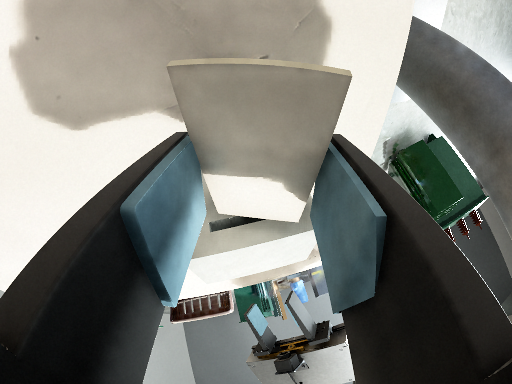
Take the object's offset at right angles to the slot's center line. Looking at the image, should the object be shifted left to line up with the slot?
Yes
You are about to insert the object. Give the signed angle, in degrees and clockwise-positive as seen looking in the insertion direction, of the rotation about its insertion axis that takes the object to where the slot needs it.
-22°
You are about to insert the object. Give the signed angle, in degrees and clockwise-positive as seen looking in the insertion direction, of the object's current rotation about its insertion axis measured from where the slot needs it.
+22°
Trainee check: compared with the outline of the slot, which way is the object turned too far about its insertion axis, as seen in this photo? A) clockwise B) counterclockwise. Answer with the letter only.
A
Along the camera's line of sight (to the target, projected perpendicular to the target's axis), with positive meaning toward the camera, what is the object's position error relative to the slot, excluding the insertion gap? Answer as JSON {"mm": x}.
{"mm": 1}
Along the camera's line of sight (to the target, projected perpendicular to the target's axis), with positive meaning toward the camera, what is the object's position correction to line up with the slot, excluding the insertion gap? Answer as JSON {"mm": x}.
{"mm": -1}
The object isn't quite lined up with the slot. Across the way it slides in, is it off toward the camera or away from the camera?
toward
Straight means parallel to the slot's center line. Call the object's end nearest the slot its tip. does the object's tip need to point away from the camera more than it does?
no
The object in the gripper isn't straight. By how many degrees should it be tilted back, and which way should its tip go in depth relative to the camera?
5°, tip toward the camera
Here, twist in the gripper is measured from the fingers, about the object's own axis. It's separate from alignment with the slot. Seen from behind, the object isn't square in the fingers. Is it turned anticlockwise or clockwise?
clockwise
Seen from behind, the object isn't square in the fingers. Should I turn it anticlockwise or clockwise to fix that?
anticlockwise
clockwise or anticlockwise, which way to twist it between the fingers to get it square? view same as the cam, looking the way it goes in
anticlockwise
